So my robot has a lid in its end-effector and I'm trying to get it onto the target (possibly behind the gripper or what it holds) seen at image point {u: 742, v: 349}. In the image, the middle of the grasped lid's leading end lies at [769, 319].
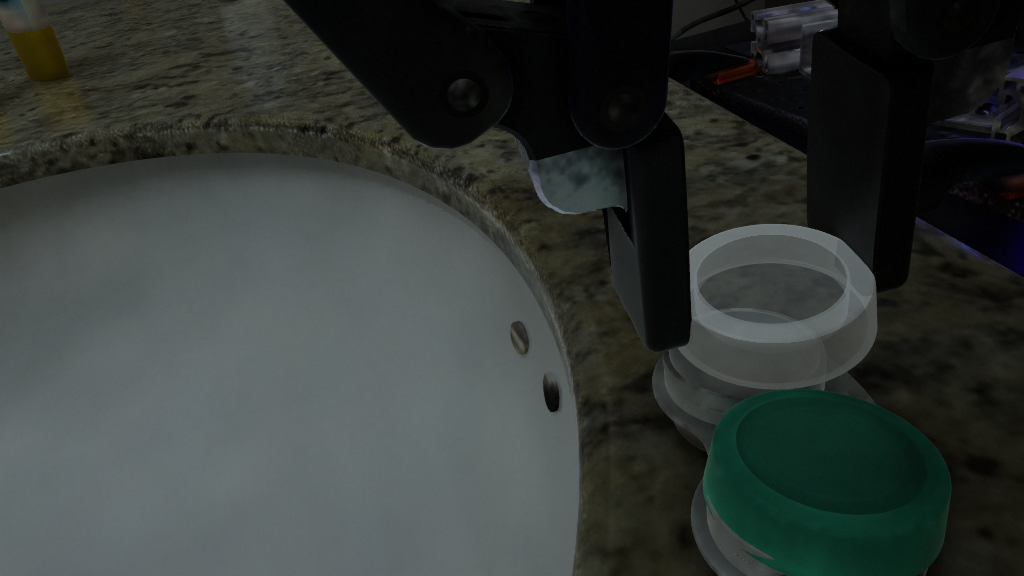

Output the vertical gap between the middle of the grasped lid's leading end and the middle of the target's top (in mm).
8.7 mm
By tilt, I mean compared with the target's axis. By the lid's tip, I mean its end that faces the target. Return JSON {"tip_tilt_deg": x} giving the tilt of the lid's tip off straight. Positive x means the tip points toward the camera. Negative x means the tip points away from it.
{"tip_tilt_deg": -7}
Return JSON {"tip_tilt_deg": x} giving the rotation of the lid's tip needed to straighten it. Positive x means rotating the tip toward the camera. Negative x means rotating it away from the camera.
{"tip_tilt_deg": 7}
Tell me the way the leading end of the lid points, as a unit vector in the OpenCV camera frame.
[0.19, 0.78, 0.60]
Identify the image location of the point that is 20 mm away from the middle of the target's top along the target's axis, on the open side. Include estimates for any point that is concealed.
[743, 247]
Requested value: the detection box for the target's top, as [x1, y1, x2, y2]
[662, 307, 825, 400]
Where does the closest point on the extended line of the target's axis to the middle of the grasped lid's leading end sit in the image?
[743, 307]
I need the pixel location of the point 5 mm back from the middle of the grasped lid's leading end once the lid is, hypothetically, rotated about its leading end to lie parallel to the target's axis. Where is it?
[770, 293]
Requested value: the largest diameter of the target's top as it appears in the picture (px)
163 px
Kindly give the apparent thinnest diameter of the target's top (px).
92 px
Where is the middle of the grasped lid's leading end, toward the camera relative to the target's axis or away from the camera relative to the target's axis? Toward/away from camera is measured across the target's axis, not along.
toward
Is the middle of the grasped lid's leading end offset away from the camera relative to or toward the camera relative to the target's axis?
toward
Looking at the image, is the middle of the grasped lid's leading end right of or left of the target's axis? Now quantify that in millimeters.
right, 4.2 mm
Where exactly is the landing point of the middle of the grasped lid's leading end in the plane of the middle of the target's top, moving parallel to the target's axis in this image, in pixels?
[768, 362]
